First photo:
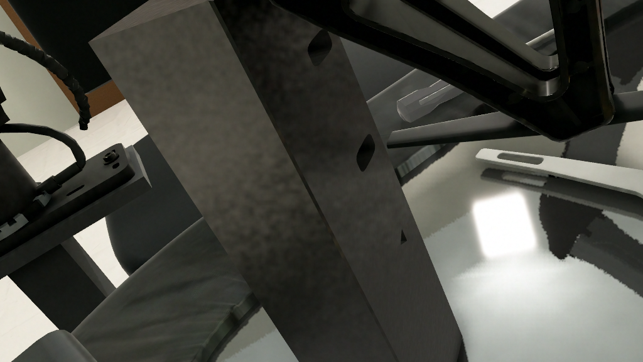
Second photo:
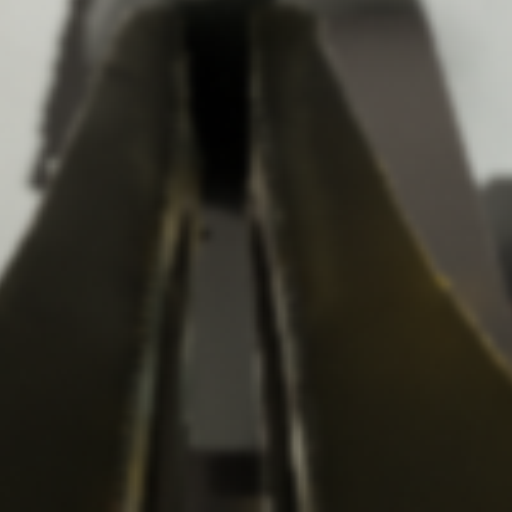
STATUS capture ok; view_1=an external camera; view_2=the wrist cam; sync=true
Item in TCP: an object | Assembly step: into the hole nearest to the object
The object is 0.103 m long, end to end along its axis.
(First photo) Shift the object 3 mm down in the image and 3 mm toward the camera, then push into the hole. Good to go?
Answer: Yes. It's already straight, so go ahead.
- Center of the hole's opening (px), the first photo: [366, 152]
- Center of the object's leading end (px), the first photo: [390, 140]
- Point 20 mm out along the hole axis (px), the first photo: [433, 143]
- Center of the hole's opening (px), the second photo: [266, 474]
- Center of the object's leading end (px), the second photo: [225, 442]
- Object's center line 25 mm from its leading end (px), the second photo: [221, 276]
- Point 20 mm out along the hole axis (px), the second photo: [270, 355]
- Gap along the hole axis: 6 mm
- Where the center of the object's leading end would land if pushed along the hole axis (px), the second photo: [225, 477]
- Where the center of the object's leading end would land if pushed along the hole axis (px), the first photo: [370, 142]
